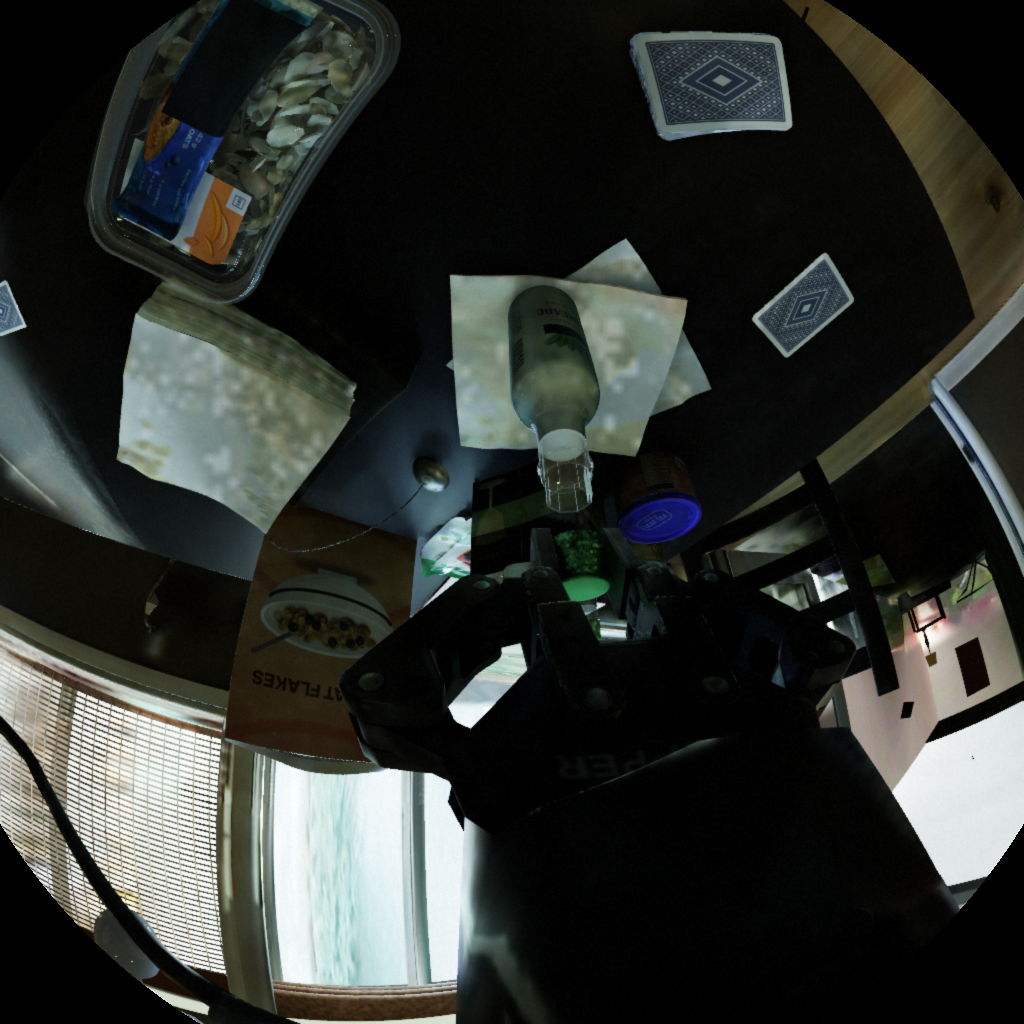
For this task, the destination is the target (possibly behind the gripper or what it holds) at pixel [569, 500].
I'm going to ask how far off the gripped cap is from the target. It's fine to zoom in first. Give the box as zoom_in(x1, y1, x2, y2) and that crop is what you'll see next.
zoom_in(490, 430, 660, 600)
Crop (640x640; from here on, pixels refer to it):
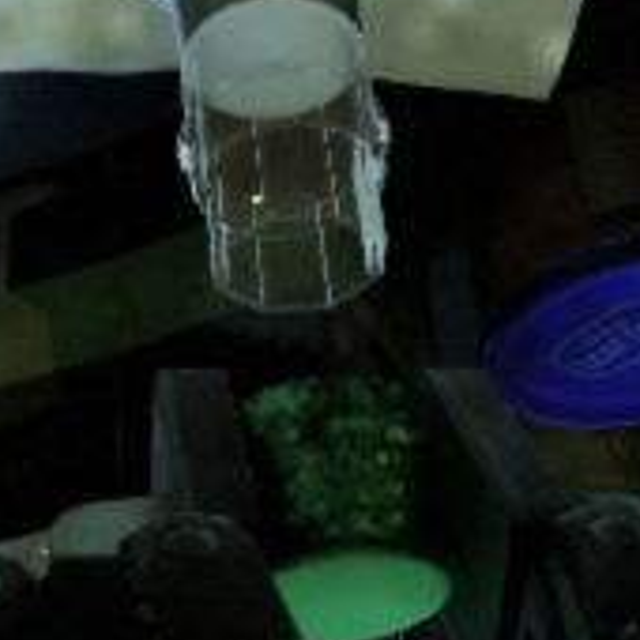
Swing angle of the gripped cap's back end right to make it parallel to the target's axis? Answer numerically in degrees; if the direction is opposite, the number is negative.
-1.7
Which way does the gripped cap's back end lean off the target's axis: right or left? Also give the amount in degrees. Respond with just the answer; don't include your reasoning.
1.7 deg right
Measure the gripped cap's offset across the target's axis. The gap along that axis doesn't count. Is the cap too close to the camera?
No.
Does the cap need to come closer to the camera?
Yes.
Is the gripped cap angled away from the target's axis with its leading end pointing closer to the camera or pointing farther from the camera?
farther
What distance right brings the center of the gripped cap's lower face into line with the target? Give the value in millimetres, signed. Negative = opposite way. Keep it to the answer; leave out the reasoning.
-0.2
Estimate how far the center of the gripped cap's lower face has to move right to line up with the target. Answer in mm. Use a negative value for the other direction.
-0.2
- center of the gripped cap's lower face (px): (322, 436)
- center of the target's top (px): (300, 264)
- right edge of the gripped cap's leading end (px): (436, 420)
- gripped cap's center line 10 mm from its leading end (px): (333, 518)
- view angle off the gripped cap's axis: 59.9 deg
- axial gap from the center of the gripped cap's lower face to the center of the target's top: 20.8 mm
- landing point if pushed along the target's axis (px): (304, 278)
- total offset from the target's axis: 3.0 mm
